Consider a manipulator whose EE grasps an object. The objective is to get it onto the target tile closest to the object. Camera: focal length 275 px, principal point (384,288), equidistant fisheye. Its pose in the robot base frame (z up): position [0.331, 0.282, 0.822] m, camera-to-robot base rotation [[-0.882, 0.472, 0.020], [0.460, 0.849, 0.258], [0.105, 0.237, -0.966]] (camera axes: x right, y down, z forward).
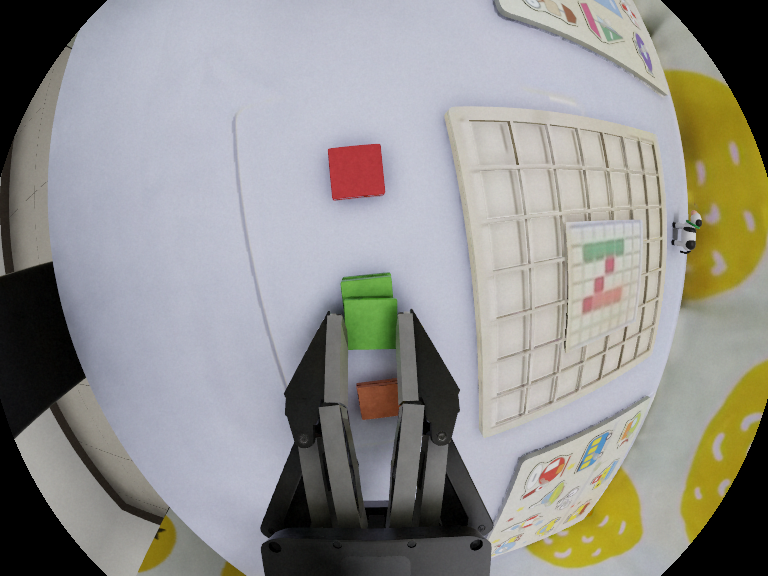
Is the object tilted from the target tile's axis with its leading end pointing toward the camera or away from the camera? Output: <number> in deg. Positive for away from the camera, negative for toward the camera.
5
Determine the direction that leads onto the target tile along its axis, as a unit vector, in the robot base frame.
[0.00, 0.00, -1.00]
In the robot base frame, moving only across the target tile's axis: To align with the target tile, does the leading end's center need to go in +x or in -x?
-x
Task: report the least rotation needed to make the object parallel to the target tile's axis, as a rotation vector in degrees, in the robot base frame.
[-6, -2, 0]
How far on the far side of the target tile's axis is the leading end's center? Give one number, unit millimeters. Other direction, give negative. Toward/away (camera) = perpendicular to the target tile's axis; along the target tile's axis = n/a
8.6
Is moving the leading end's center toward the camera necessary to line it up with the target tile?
yes
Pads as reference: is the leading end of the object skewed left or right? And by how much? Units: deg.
Can't tell exactly from this view: probably between 30 degrees left and 9 degrees right. A closer look or another angle would help.
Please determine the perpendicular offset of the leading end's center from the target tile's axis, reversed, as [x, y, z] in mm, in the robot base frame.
[-3.0, -8.0, 0.0]
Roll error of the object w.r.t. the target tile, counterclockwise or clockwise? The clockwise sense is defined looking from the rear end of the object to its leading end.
clockwise
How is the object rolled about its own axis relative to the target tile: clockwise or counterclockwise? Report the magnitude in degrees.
clockwise, 4 degrees
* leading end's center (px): (371,323)
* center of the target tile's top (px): (368,304)
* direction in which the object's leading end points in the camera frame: [-0.03, -0.16, 0.99]
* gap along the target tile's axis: 5.5 mm
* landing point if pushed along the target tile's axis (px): (370,319)
